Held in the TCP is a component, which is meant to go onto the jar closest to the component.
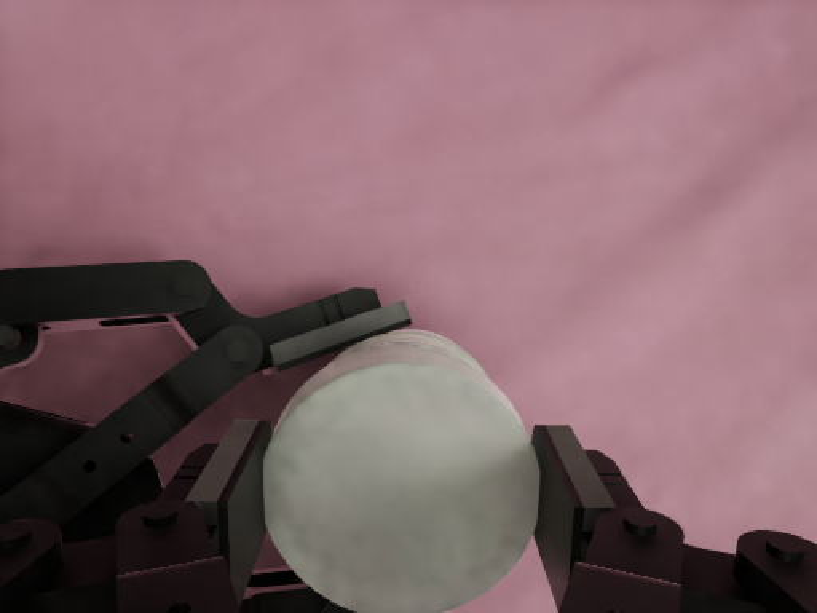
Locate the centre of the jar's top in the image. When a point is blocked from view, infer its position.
[400, 443]

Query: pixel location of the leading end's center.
[399, 467]

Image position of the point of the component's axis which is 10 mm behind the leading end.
[398, 490]

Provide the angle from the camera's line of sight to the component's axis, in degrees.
26°

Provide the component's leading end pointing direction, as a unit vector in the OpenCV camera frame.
[0.01, -0.24, 0.97]

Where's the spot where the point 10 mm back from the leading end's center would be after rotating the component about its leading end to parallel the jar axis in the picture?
[399, 478]

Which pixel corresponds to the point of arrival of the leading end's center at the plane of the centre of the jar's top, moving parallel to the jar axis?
[399, 459]

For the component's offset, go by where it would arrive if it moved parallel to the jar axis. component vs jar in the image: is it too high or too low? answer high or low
low

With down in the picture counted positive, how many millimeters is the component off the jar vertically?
3.6 mm

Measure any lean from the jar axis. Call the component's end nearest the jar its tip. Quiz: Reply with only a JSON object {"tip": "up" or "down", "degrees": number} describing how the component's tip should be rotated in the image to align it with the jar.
{"tip": "down", "degrees": 14}

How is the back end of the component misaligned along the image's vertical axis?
Tilted down
